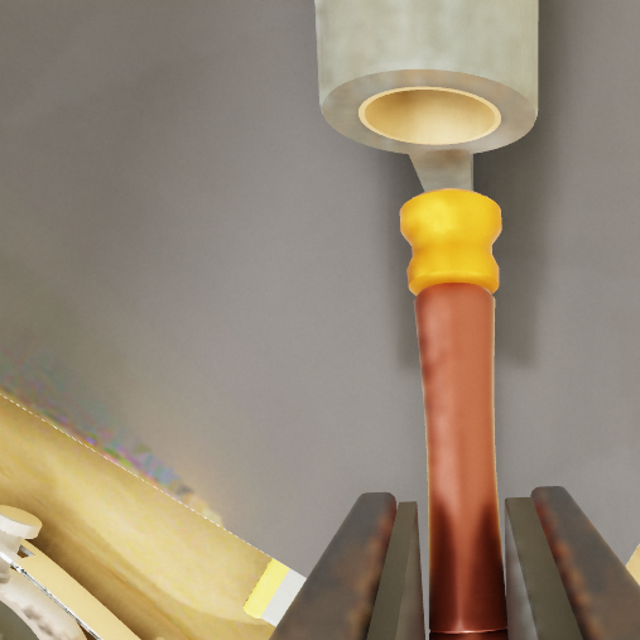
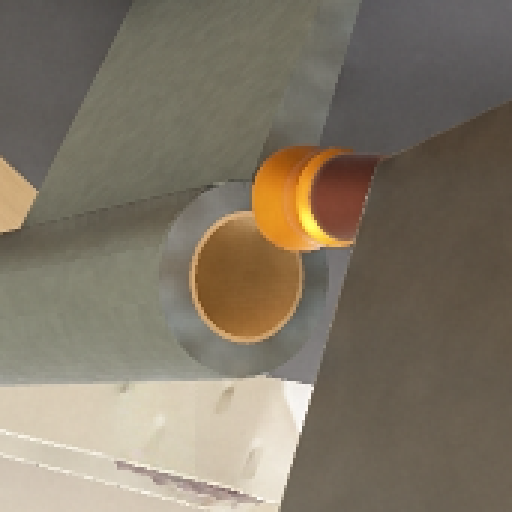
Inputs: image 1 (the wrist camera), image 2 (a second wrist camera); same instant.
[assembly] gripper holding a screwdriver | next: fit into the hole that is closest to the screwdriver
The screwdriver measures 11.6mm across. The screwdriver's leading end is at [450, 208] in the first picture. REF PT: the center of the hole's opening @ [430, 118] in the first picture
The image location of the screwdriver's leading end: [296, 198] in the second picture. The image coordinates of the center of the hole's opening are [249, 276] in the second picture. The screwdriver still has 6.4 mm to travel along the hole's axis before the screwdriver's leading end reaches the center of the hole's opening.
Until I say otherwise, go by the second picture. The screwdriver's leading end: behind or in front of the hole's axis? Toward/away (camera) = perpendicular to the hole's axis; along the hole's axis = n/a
Behind

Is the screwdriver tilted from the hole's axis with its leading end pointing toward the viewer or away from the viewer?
Away

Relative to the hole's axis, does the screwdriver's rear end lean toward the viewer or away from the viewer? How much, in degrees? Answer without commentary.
6 degrees toward

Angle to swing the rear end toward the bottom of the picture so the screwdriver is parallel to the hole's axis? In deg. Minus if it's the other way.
-6

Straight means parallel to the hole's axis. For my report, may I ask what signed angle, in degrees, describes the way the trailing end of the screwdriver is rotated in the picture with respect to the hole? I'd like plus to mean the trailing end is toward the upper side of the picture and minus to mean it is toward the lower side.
-6°
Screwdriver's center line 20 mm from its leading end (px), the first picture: [458, 385]
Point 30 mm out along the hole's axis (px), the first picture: [436, 416]
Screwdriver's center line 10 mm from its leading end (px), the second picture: [346, 197]
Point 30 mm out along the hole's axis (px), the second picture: [429, 252]
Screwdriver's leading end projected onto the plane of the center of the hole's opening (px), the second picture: [262, 204]
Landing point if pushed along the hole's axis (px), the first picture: [449, 147]
